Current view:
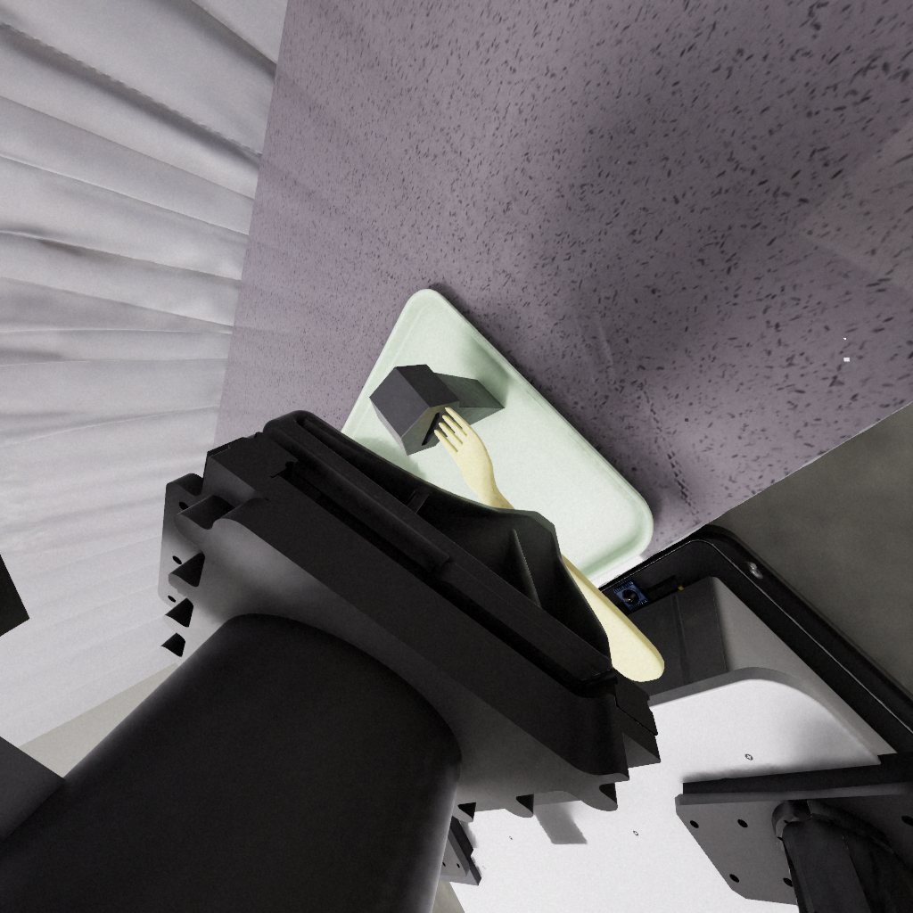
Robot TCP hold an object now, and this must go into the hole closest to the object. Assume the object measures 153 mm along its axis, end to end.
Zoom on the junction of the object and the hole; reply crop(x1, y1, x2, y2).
crop(380, 360, 550, 530)
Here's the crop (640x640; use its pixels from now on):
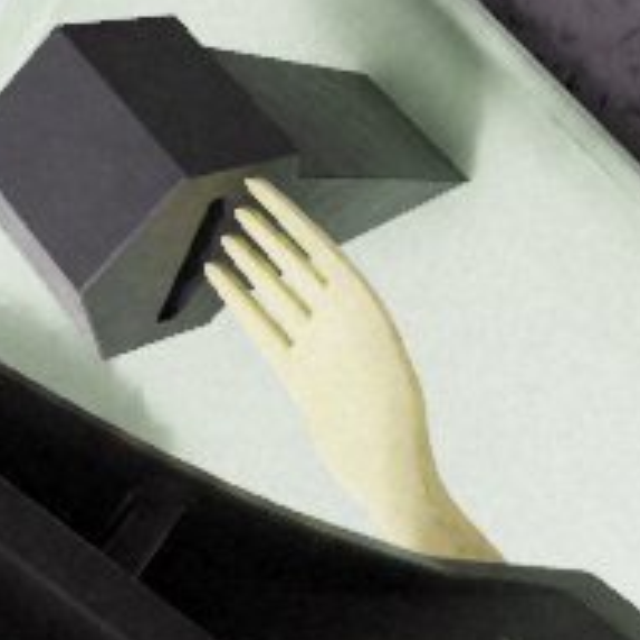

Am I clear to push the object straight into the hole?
No. Move the object 0.78 cm left and 0.42 cm away from the camera. Then guide it straight in.

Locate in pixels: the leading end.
(231, 222)

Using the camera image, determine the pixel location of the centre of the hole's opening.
(199, 260)

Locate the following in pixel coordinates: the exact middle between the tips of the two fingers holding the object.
(567, 637)

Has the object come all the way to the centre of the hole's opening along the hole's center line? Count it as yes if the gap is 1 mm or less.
yes

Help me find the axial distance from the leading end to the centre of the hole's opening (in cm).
0.07 cm

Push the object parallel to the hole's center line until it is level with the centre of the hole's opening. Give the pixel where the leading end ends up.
(229, 219)

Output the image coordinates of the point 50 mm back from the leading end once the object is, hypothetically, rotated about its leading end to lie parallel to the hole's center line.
(439, 462)
